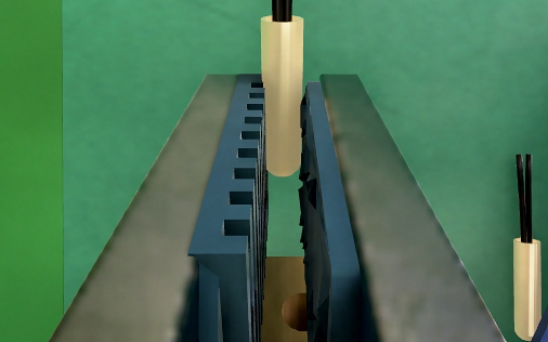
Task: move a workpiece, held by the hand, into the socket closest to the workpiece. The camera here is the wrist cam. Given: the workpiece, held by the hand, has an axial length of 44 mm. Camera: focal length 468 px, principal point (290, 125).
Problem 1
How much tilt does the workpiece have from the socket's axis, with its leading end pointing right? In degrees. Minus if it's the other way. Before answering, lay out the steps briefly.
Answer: Leading end at (282, 170)
20 mm back along its center line: (282, 41)
If it were straight, that would be at (284, 45)
The difference has a component of 2.6 px left
At about 7.4 px/mm, that's 2.6 / 7.4 = 0.4 mm
Its rear end leans asin(0.4 / 20) = 1° that way, so its leading end points right
=> 1
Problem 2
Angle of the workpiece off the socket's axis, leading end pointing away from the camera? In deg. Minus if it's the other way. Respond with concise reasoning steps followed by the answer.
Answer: Leading end at (282, 170)
20 mm back along its center line: (282, 41)
If it were straight, that would be at (284, 45)
The difference has a component of 4.6 px farther from the camera
At about 2.34 px/mm, that's 4.6 / 2.34 = 2.0 mm
Its rear end leans asin(2.0 / 20) = 6° that way, so its leading end points closer to the camera
=> -6
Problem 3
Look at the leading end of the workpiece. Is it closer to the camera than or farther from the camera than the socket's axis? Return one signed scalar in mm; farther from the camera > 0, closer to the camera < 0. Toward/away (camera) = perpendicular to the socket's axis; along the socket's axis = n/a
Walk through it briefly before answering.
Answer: Leading end at (282, 170), socket at (304, 311)
Gap along the axis ≈ 20.3 mm
Pushed straight in, it lands at (280, 268)
Its miss has a component of 41.8 px farther from the camera
Scale that way ≈ 4.7 px/mm
Offset = 41.8 / 4.7 = 8.9 mm
=> 8.9
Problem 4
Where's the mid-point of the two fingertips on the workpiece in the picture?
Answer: (282, 146)
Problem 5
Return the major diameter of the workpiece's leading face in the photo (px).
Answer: 37
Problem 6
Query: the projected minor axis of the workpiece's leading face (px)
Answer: 17
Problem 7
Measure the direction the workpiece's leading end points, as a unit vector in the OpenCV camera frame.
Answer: [-0.01, 0.93, 0.38]
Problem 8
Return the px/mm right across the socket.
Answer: 6.4
